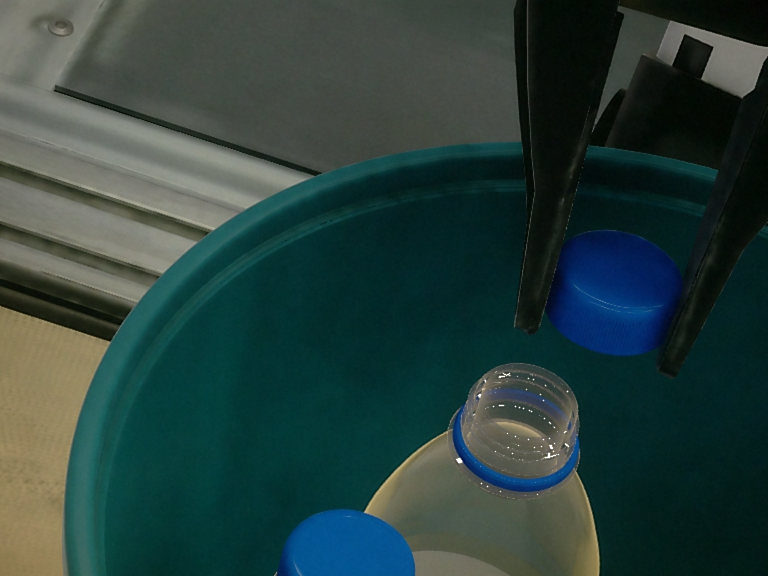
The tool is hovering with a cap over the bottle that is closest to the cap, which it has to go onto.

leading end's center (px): (608, 310)
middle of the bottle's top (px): (527, 401)
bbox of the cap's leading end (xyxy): [543, 266, 672, 356]
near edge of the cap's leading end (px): (595, 351)
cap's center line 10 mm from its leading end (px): (617, 278)
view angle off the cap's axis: 50 degrees
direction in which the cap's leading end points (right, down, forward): [-0.16, 0.74, 0.65]
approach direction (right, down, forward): [-0.17, 0.69, 0.70]
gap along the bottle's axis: 0.0278 m
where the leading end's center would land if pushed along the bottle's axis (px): (581, 390)
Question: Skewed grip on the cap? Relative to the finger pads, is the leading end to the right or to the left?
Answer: right
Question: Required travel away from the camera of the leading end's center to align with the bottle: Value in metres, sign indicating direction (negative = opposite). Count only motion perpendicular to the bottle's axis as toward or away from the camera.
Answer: -0.0088
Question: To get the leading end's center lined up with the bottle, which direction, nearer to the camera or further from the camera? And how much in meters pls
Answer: 0.0088 m nearer
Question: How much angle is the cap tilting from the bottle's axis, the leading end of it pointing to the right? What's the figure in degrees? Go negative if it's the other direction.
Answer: 2
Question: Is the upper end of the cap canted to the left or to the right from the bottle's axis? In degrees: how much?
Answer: 2 degrees left
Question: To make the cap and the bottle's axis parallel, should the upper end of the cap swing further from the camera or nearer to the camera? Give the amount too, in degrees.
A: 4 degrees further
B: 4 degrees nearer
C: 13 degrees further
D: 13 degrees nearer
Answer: B
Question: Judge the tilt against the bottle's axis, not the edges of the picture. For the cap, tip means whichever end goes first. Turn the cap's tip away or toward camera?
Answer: away
